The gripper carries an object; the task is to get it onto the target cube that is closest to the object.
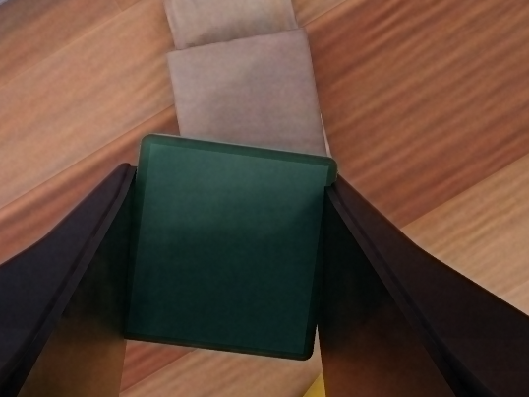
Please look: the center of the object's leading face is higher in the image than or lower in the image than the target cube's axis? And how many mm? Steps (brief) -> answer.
Leading end at (223, 226), target cube at (248, 113)
Gap along the axis ≈ 22.4 mm
Pushed straight on, it lands at (221, 203)
Its miss has a component of 90.1 px toward the bottom of the picture
Scale that way ≈ 4.95 px/mm
Offset = 90.1 / 4.95 = 18.2 mm
Answer: 18.2 mm lower
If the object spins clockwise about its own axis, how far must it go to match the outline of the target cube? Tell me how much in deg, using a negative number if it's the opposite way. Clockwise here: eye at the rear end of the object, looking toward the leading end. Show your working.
Across its leading end, its midline runs from (142, 215) to (303, 236)
Matched to the target cube, that would run from (142, 241) to (302, 211)
So it's rolled about 18° clockwise
Answer: -18
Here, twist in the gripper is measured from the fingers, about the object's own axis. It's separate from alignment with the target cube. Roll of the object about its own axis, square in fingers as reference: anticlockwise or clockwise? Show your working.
Across its leading end, its midline runs from (142, 215) to (303, 236)
Square in the fingers, that would run from (141, 224) to (304, 228)
So it's rolled about 6° clockwise
Answer: clockwise
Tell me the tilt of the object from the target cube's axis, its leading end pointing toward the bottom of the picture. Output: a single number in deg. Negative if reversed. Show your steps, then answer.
Leading end at (223, 226)
20 mm back along its center line: (225, 242)
If it were straight, that would be at (225, 253)
The difference has a component of 10.8 px toward the top of the picture
At about 6.48 px/mm, that's 10.8 / 6.48 = 1.7 mm
Its rear end leans asin(1.7 / 20) = 5° that way, so its leading end points toward the bottom of the picture
Answer: 5
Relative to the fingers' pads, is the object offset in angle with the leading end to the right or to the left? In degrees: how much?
0°
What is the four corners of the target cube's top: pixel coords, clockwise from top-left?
(164, 51), (306, 25), (331, 173), (191, 199)
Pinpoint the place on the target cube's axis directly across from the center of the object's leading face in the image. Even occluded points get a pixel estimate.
(254, 122)
